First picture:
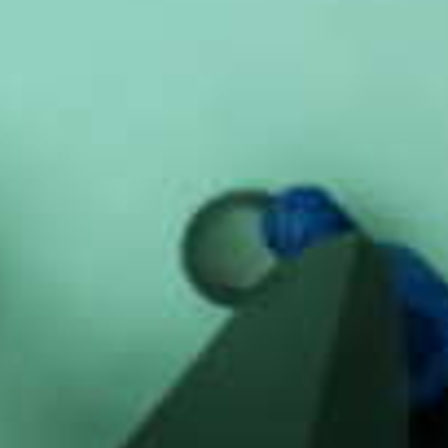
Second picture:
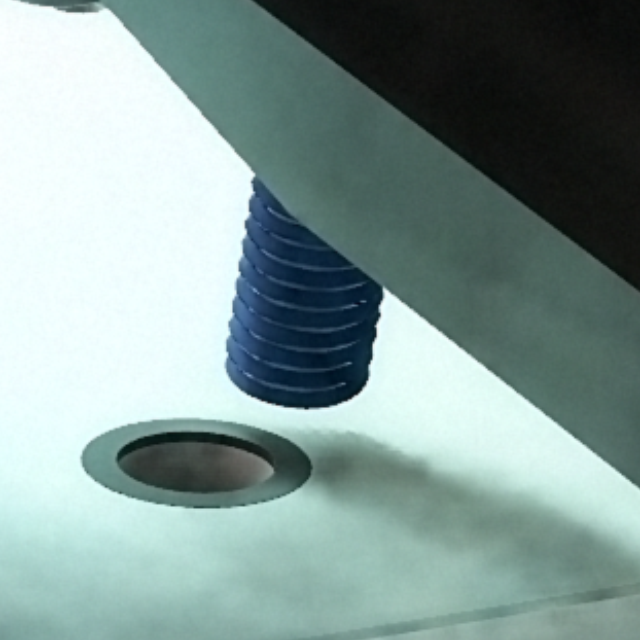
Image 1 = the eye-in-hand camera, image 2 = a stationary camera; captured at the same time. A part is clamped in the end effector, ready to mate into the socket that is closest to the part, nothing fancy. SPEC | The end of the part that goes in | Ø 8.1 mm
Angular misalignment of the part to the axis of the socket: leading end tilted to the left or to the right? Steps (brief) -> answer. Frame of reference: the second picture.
Leading end at (295, 371)
10 mm back along its center line: (322, 216)
If it were straight, that would be at (304, 201)
The difference has a component of 17.8 px to the right
At about 18.41 px/mm, that's 17.8 / 18.41 = 1.0 mm
Its tail end leans asin(1.0 / 10) = 6° that way, so its leading end points to the left
Answer: Left
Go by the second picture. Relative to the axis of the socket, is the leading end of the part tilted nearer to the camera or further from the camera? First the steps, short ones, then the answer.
If it were straight, the part would be seen about 68° from end-on
It's seen about 59° from end-on
Its tail end leans 68 - 59 = 9° nearer to the camera, so its leading end points further from the camera
Answer: Further
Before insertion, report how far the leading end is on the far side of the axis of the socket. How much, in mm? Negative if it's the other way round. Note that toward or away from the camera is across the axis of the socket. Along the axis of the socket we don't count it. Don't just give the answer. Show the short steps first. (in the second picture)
The second picture: leading end at (295, 371), socket at (196, 462)
The first picture: leading end at (298, 219), socket at (242, 249)
Let g be the gap along the axis, d the offset away from the second picture's camera, and s the offset to the right in the second picture
s ≈ 5.2 mm
In the second picture it looks 5.3 mm out along the axis: 0.92 g + 0.39 d = 5.3
In the first picture it looks 0.6 mm out along the axis: 0.29 g - 0.84 d + 0.45 s = 0.6
Solving: g = 4.3 mm, d = 3.5 mm
Answer: 3.5
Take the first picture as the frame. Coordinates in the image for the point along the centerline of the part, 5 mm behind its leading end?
(313, 238)
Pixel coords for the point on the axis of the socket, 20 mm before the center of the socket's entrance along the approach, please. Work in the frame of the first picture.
(278, 303)
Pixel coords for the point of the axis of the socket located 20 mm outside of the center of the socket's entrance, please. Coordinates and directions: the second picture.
(212, 120)
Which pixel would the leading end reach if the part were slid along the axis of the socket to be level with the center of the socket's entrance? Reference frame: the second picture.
(291, 442)
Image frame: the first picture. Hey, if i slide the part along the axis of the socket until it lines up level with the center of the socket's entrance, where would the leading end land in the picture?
(289, 210)
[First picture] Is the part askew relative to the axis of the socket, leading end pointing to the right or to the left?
Left
